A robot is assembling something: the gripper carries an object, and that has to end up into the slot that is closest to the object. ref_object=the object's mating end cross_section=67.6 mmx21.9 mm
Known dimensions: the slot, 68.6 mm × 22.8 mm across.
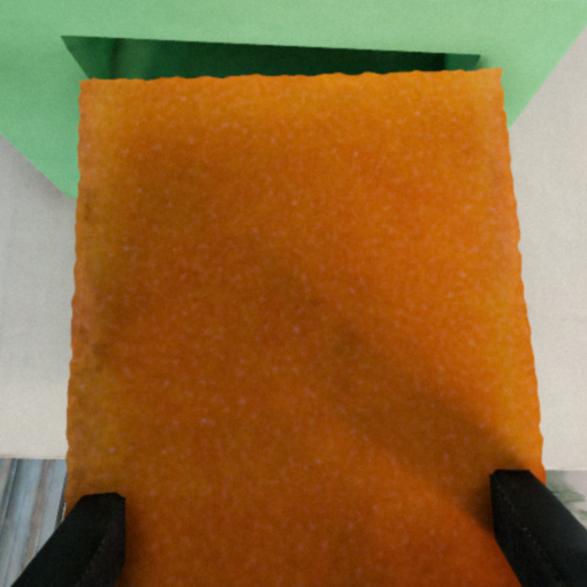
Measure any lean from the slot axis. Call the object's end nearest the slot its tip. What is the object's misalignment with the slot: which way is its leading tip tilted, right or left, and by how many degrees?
Left, 5 degrees
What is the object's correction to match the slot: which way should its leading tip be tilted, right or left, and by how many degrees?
Right, 5 degrees
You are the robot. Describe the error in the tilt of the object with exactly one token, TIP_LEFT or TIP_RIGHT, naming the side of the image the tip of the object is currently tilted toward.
TIP_LEFT
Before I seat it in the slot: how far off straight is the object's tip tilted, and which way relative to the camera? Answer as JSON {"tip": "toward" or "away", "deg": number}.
{"tip": "toward", "deg": 5}
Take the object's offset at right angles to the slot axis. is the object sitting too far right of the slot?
yes
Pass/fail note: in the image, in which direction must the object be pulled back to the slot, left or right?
Left
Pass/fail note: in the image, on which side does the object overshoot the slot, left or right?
Right
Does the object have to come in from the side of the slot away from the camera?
No
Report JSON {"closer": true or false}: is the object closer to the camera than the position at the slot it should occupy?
{"closer": true}
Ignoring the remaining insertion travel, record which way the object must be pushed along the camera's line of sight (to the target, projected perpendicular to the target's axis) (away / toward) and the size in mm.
Away, 2.1 mm
